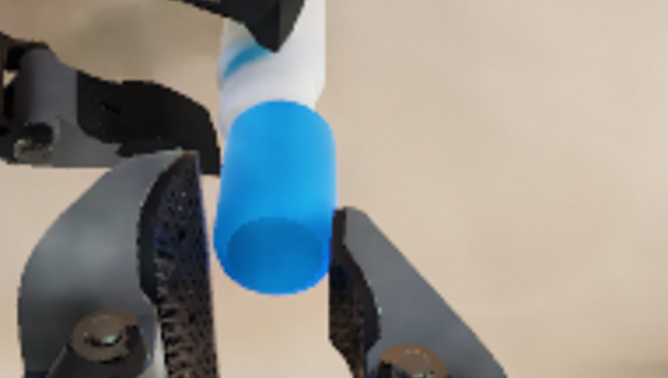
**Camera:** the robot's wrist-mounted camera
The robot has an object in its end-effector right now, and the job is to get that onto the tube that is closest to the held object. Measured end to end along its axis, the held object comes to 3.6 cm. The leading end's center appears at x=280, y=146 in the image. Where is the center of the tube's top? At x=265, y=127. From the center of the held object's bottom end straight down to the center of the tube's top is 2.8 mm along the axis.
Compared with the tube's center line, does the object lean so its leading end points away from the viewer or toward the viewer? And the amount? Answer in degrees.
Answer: 8° away
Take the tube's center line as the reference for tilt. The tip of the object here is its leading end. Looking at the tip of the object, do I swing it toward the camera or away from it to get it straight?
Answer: Toward
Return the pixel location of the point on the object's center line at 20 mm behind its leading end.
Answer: x=277, y=201
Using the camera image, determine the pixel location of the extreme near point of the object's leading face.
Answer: x=284, y=98
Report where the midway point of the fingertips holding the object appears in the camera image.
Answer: x=271, y=224
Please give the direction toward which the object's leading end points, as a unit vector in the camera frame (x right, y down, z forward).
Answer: [0.07, -0.50, 0.86]
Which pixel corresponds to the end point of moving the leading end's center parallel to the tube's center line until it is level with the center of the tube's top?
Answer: x=280, y=137
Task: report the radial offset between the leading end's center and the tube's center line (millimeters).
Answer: 4
